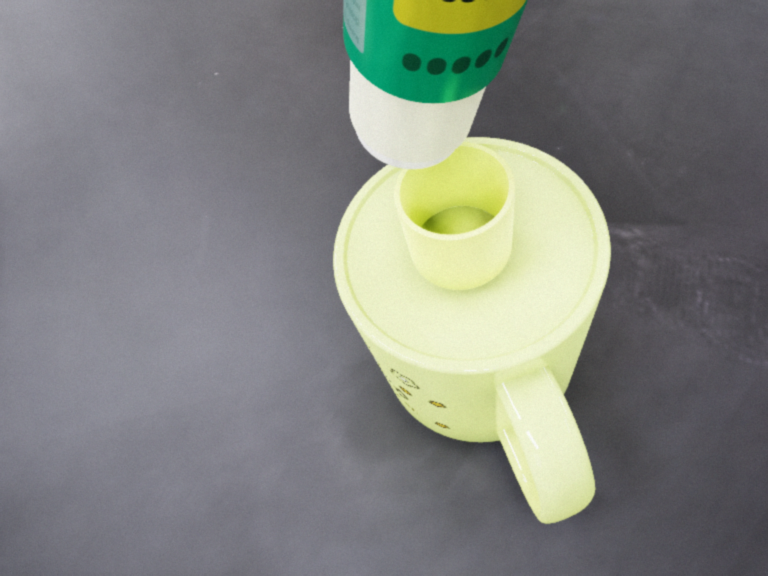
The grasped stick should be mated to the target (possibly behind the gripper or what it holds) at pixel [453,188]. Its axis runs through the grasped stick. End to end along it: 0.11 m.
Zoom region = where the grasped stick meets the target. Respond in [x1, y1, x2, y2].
[250, 0, 580, 330]
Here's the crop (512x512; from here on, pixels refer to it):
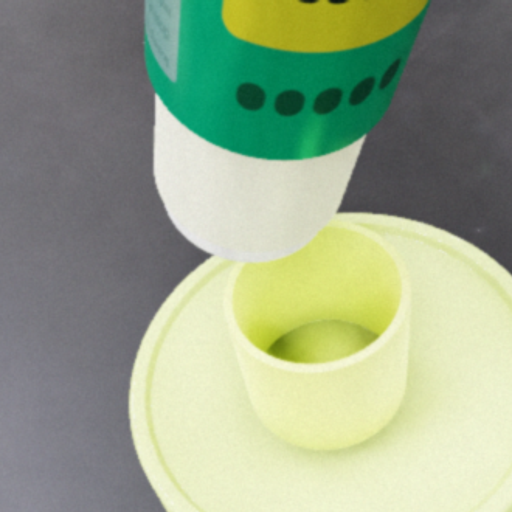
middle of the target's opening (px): (315, 292)

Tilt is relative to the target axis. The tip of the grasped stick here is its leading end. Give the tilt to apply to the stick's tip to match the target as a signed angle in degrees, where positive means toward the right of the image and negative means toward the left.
+15°

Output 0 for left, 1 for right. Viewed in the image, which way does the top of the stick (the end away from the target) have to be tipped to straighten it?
0
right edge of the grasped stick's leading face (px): (328, 188)

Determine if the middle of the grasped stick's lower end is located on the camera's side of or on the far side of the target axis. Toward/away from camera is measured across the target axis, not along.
far side

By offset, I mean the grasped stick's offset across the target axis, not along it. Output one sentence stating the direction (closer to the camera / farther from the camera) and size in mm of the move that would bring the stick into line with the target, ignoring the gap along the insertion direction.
Move it 4.8 mm closer to the camera.

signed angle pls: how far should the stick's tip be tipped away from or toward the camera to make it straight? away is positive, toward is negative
-8°
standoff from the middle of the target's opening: 20.1 mm
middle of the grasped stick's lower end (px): (245, 192)
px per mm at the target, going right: 6.2
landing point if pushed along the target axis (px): (263, 278)
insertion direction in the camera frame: [0.19, 0.44, 0.88]
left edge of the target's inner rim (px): (231, 307)
